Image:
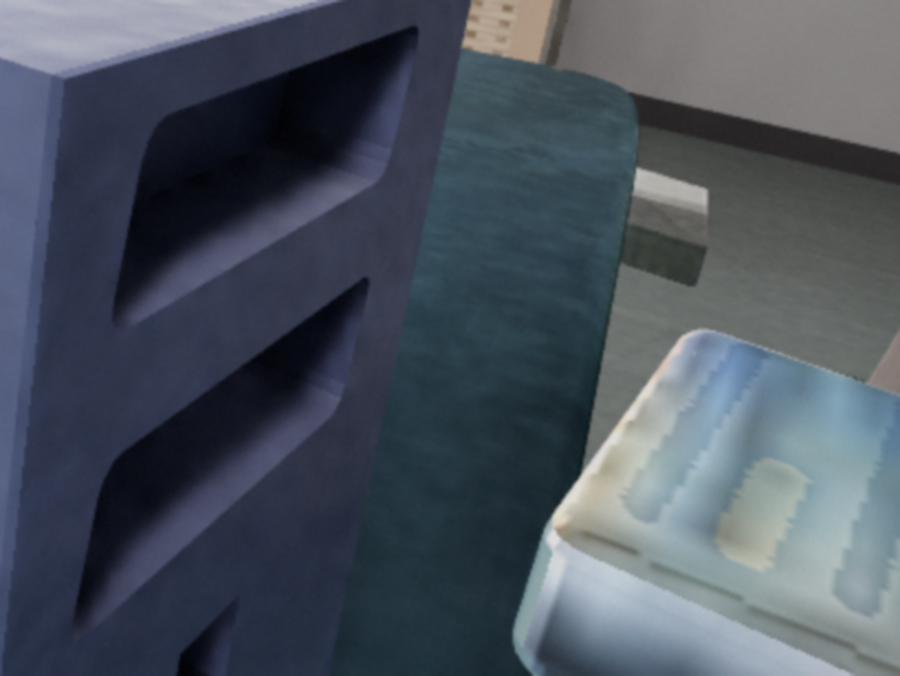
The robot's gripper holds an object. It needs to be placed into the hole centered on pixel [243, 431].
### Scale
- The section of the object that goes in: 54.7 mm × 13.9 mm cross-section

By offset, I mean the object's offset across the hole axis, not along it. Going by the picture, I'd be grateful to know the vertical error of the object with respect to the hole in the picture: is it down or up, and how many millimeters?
Up, 11.2 mm

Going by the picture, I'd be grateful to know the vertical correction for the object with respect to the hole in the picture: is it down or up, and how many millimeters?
Down, 11.2 mm

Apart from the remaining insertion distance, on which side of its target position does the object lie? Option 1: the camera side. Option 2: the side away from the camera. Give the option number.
2

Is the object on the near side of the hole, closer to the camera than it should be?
No
